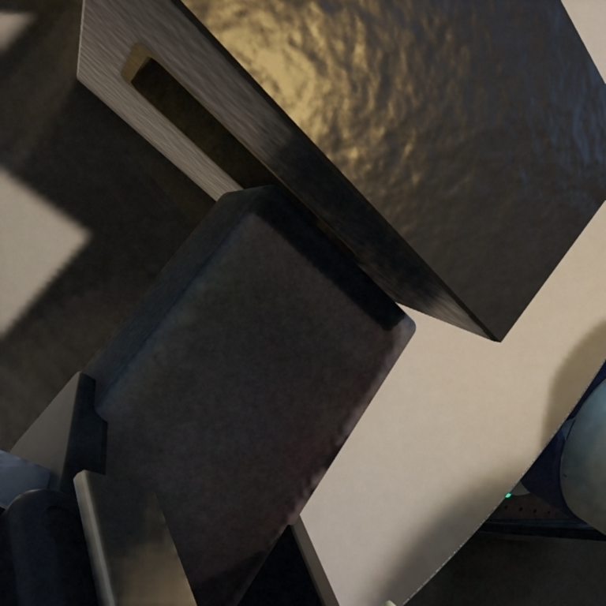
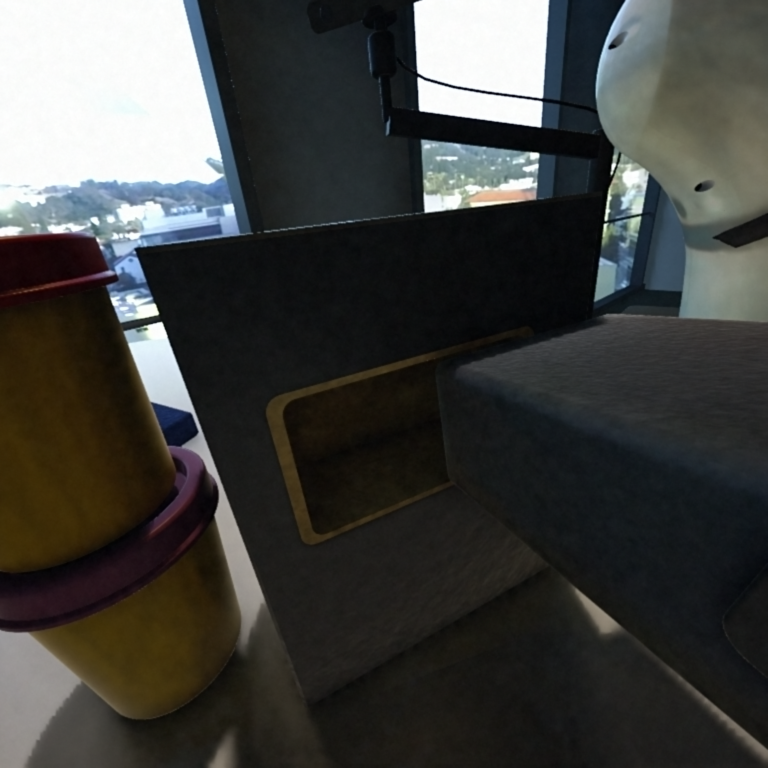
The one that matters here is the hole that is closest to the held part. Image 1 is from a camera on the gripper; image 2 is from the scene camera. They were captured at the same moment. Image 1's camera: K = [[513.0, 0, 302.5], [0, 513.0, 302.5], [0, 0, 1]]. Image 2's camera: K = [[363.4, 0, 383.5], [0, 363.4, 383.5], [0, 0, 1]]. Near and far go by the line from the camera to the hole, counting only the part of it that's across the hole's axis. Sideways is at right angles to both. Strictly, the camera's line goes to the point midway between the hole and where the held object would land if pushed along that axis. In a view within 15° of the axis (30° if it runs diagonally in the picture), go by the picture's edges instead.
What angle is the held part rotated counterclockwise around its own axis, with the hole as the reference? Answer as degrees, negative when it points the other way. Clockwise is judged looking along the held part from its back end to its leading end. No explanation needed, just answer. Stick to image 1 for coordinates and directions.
0
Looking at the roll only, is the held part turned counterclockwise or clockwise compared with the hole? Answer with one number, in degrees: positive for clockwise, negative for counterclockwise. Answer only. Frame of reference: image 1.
0
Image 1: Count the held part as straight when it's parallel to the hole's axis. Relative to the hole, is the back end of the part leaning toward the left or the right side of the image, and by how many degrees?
Toward the right side, 2 degrees
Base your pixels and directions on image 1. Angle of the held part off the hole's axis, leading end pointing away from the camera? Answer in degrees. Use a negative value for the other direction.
7
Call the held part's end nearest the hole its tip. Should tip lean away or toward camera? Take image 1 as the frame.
toward
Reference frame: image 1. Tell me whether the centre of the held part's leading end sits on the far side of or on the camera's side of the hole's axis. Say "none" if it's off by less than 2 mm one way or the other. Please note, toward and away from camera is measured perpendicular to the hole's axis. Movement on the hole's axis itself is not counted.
Far side
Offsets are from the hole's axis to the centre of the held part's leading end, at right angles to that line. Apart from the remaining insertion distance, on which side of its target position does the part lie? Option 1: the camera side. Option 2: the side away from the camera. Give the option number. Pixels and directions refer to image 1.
2
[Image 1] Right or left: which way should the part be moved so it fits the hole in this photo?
left
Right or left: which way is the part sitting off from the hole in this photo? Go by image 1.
right
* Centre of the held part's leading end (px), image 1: [324, 256]
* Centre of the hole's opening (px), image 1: [242, 169]
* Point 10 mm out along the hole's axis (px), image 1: [213, 205]
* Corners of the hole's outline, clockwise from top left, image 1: [149, 53], [359, 258], [299, 240], [129, 83]
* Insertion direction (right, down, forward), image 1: [0.61, -0.79, 0.08]
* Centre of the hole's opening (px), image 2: [423, 432]
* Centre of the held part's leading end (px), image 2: [529, 392]
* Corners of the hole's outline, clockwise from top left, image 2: [279, 402], [525, 332], [519, 451], [314, 539]
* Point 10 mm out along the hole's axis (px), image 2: [450, 455]
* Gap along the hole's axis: 2.1 mm
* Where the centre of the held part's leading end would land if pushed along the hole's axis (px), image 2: [522, 389]
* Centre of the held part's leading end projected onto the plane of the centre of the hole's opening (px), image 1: [329, 249]
